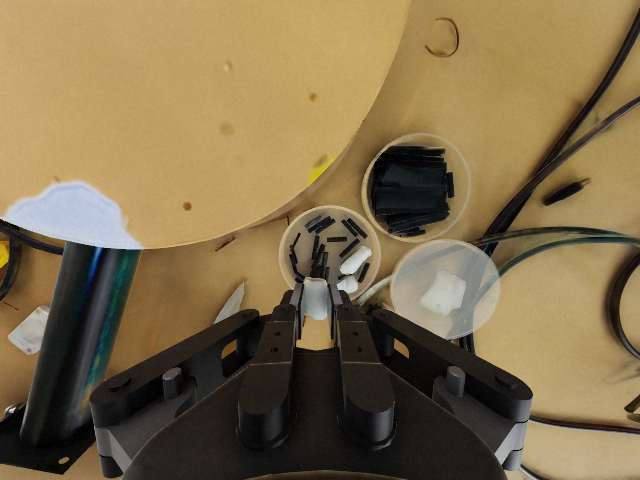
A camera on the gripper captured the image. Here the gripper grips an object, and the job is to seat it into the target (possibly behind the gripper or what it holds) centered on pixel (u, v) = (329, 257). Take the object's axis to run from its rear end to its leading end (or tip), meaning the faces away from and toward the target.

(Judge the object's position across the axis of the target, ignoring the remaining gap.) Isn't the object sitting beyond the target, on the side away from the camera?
Yes
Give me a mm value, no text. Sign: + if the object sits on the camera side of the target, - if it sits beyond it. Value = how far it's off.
-22.3
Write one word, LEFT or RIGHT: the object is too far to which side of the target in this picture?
LEFT
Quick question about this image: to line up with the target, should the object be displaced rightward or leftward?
It should be displaced rightward.
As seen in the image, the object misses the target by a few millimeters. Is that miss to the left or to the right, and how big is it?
To the left, 15.4 mm
